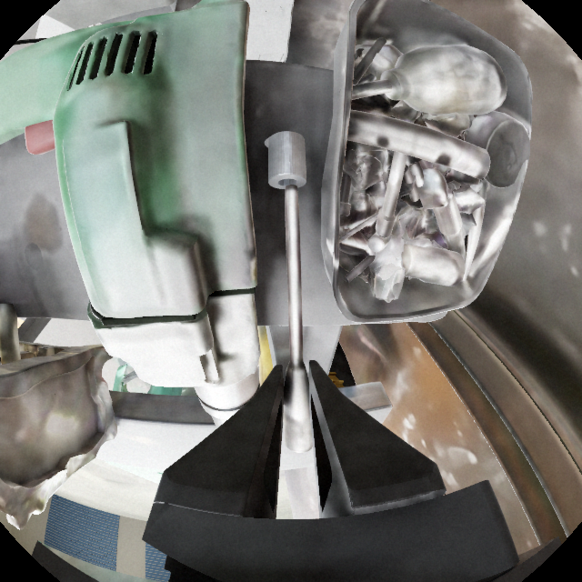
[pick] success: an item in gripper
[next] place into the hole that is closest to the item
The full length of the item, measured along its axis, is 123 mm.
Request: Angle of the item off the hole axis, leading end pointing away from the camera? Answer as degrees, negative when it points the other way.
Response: -8
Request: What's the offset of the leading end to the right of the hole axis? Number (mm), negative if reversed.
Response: 1.5
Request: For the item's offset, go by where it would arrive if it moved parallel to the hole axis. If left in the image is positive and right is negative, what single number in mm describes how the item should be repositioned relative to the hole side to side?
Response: +1.5 mm
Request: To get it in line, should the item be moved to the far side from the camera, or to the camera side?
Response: To the camera side, 1.8 mm.
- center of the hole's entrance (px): (287,182)
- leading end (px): (291,185)
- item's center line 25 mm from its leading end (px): (292,246)
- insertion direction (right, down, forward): [-0.02, -1.00, -0.01]
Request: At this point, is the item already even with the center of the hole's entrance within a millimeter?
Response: yes
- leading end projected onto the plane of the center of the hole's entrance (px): (291,184)
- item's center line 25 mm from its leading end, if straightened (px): (292,245)
